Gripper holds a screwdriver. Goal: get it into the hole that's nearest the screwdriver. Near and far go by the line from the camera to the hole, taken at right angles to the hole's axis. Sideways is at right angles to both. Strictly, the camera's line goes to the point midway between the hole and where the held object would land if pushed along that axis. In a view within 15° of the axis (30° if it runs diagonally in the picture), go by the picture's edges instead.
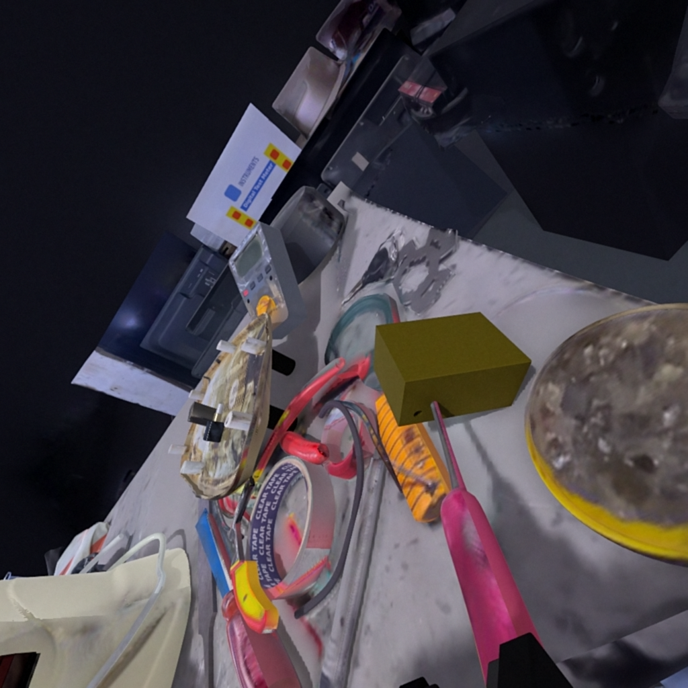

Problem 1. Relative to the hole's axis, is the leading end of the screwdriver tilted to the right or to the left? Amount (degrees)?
right, 7°
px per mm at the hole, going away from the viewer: 1.1
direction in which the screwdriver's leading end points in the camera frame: [0.06, -0.40, 0.91]
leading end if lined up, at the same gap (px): [419, 416]
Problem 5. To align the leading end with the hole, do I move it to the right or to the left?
left
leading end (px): [434, 404]
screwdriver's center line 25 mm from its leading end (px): [445, 436]
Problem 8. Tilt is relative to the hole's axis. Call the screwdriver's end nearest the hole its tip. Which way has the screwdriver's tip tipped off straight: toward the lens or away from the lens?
Away from the lens, by 19°.
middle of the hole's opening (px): [418, 413]
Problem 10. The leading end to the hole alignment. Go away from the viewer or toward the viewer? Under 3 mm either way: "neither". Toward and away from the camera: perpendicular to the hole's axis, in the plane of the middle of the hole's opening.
away
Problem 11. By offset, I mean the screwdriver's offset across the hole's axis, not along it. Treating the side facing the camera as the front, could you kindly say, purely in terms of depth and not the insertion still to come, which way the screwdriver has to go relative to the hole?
Toward the back
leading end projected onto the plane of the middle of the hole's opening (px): [432, 401]
